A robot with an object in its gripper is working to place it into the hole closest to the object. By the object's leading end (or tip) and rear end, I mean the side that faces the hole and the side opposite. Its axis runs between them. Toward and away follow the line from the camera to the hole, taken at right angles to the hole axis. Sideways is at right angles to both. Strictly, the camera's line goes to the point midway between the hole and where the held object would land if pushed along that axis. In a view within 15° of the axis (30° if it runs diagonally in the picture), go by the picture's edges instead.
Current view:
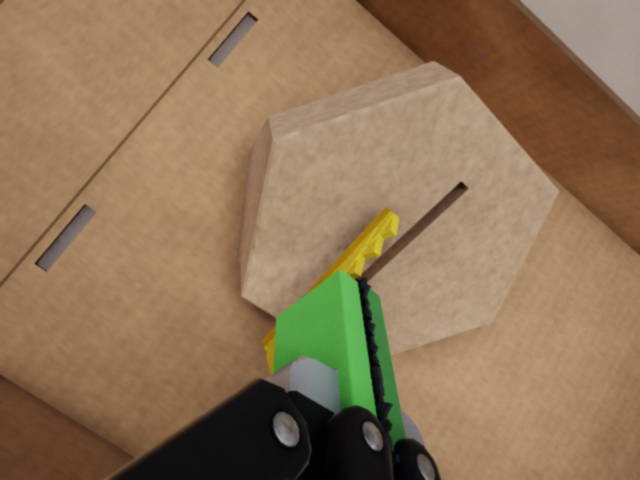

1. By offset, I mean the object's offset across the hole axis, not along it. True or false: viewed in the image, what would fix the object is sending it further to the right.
True
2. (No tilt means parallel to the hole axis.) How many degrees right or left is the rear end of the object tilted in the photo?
8° right.
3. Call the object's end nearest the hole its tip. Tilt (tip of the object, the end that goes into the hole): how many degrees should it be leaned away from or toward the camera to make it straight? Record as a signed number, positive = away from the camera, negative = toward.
-4°
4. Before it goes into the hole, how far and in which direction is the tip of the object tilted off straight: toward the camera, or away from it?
4° away from the camera
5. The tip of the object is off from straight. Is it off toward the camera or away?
away
